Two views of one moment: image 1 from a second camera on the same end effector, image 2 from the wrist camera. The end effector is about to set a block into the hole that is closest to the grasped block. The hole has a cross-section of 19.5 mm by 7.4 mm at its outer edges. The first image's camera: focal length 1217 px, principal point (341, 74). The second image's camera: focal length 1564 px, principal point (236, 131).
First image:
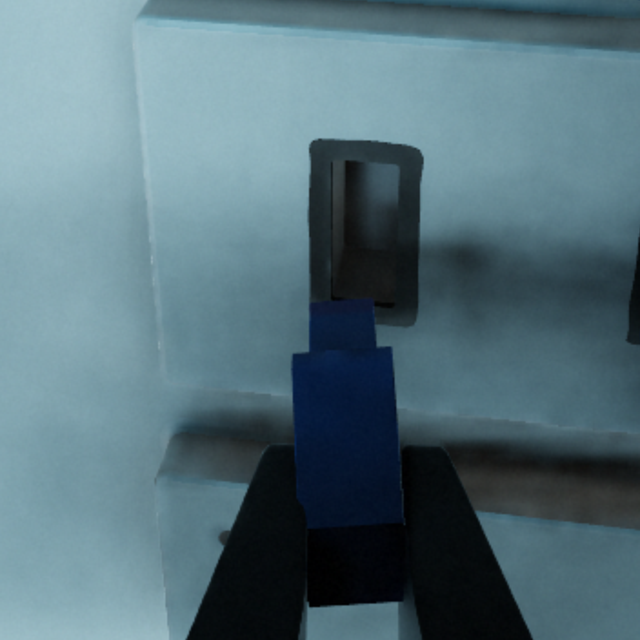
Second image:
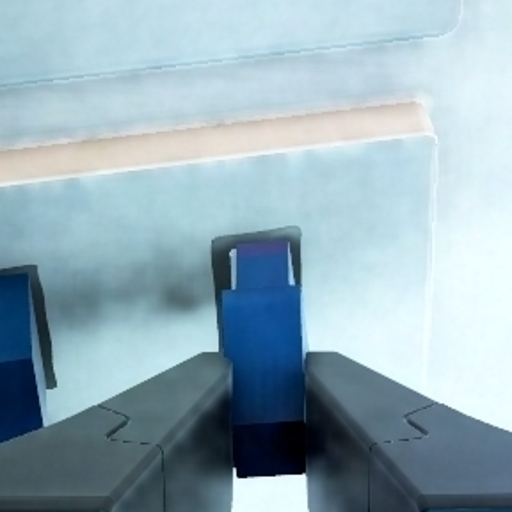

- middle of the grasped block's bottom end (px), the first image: (348, 369)
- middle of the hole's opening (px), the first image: (364, 236)
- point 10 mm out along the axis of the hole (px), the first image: (351, 293)
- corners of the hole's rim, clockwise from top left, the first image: (330, 158), (400, 164), (395, 308), (331, 302)
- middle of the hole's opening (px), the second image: (258, 298)
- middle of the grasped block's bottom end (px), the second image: (270, 293)
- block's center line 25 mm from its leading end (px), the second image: (270, 443)
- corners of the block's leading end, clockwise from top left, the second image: (236, 244), (288, 239), (302, 340), (253, 344)
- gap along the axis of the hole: 10.2 mm
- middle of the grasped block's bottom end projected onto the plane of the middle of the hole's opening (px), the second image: (258, 243)
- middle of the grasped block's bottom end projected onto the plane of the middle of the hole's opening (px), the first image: (360, 308)
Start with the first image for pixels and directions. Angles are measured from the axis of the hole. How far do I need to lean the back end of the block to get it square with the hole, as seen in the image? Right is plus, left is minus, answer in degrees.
-9°
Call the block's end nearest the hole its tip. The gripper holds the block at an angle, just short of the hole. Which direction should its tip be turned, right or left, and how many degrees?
Right, 9 degrees
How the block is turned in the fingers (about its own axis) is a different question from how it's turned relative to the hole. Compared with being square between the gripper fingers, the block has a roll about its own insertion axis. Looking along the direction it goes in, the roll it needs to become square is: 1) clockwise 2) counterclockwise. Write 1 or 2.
1
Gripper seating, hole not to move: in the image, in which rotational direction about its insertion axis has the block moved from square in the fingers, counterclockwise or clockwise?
Counterclockwise
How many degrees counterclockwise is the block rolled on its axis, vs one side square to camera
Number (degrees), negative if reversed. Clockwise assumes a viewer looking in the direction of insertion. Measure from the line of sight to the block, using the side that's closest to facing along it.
+3
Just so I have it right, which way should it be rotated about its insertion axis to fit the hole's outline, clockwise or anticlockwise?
Clockwise
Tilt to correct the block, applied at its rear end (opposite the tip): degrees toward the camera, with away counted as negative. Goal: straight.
-3°
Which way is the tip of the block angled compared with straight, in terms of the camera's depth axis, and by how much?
Away from the camera, 3°
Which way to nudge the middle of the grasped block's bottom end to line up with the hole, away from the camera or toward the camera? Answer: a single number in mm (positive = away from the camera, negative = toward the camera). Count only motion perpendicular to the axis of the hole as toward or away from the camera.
-10.1
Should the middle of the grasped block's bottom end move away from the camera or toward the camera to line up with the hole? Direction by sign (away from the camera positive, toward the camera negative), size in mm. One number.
-10.1
